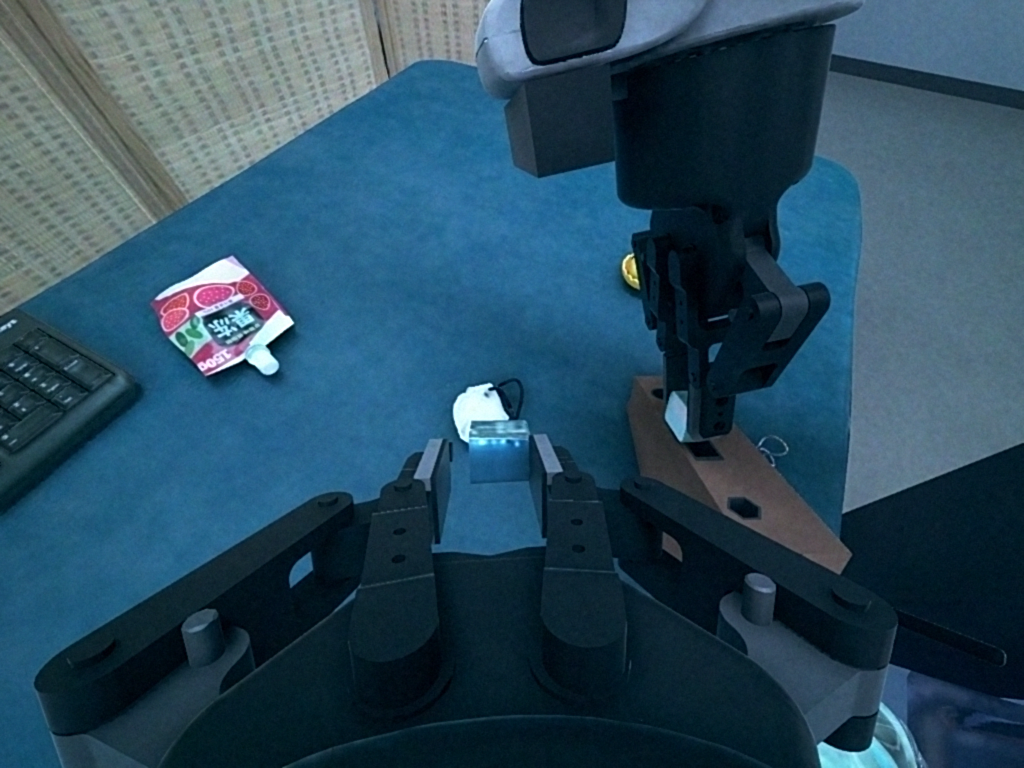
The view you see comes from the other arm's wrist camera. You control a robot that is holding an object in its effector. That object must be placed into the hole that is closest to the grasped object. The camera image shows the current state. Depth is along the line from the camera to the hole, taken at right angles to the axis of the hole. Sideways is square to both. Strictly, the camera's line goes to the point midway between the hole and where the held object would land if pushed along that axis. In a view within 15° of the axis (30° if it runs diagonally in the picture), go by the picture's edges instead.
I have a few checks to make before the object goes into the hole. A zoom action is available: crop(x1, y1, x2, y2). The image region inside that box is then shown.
crop(620, 390, 740, 510)
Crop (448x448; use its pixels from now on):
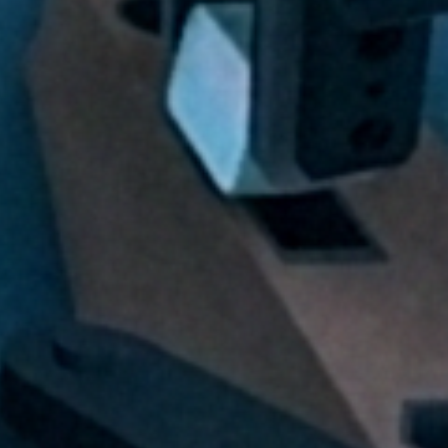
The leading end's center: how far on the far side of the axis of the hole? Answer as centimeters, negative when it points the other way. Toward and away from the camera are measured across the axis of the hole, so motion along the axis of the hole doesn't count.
0.09
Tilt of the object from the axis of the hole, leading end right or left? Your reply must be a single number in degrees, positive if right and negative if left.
0
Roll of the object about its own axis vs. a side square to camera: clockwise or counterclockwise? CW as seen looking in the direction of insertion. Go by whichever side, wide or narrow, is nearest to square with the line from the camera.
Counterclockwise
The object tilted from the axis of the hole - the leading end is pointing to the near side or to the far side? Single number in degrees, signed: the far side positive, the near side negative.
2
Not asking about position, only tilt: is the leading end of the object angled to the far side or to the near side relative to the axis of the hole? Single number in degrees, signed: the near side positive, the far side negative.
-2
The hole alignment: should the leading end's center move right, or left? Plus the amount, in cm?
0.98 cm right
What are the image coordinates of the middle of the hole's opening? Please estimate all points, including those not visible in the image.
(282, 186)
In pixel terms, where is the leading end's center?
(224, 148)
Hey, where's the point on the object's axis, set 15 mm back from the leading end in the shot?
(244, 72)
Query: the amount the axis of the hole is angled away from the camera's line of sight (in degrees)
57
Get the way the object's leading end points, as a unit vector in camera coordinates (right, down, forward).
[0.00, 0.86, 0.52]
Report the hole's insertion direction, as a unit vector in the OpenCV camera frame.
[0.00, 0.87, 0.49]
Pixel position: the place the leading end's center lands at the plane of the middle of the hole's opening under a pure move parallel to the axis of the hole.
(219, 166)
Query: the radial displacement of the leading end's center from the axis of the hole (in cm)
0.98
